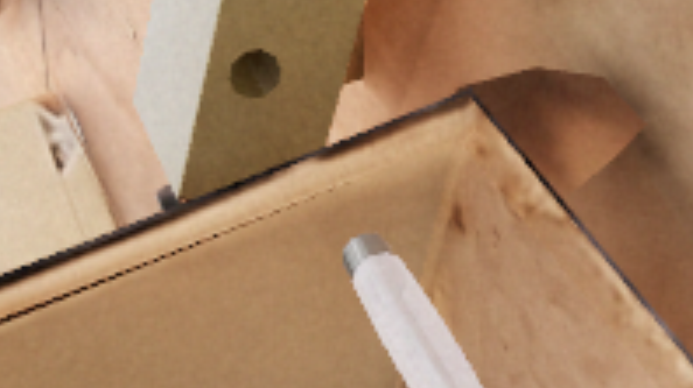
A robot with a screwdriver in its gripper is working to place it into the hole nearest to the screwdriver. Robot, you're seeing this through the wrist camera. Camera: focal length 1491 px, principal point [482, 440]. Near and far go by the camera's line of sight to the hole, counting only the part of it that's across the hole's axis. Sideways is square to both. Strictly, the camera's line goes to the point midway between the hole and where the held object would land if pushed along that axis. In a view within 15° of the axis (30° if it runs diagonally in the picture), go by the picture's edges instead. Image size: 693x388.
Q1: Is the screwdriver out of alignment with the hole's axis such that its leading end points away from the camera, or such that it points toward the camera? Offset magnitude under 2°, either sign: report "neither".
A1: toward
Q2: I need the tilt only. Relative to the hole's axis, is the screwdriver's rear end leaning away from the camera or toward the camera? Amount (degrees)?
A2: away, 4°
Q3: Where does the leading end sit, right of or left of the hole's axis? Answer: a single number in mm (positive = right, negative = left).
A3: 0.6
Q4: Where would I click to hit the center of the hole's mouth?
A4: [255, 74]
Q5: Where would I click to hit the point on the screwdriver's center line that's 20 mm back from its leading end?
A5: [404, 318]
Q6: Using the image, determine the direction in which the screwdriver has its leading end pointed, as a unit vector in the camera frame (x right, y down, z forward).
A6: [-0.40, -0.66, 0.63]
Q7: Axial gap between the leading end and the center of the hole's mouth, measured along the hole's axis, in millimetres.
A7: 70.6 mm
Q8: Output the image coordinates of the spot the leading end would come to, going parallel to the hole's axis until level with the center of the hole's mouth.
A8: [259, 76]
